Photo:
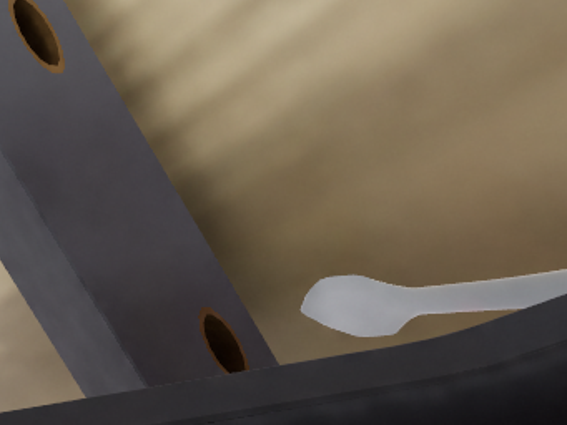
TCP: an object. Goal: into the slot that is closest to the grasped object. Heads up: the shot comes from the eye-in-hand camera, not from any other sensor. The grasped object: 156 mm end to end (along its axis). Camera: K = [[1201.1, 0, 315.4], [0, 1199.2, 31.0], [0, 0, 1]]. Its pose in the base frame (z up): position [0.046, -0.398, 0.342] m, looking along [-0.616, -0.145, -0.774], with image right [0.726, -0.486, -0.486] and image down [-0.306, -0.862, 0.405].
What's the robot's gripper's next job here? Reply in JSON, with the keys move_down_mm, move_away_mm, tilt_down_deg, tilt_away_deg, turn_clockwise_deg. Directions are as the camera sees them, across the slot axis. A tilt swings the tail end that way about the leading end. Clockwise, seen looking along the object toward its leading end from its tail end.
{"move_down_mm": 4.7, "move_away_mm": 3.4, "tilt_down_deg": 4, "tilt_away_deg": 1, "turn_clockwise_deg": 0}

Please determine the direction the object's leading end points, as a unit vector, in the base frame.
[-0.96, -0.06, -0.27]

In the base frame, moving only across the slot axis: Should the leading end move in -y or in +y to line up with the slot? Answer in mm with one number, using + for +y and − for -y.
-5.7

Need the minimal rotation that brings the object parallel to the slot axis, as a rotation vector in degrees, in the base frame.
[1, -2, -3]

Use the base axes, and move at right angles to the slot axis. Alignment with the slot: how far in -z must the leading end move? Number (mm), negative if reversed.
-0.4
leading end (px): [301, 310]
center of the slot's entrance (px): [224, 346]
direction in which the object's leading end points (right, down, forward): [-0.53, 0.24, 0.81]
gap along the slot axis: 22.9 mm
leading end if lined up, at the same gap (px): [324, 356]
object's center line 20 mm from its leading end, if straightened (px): [412, 315]
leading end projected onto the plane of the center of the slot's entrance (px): [204, 306]
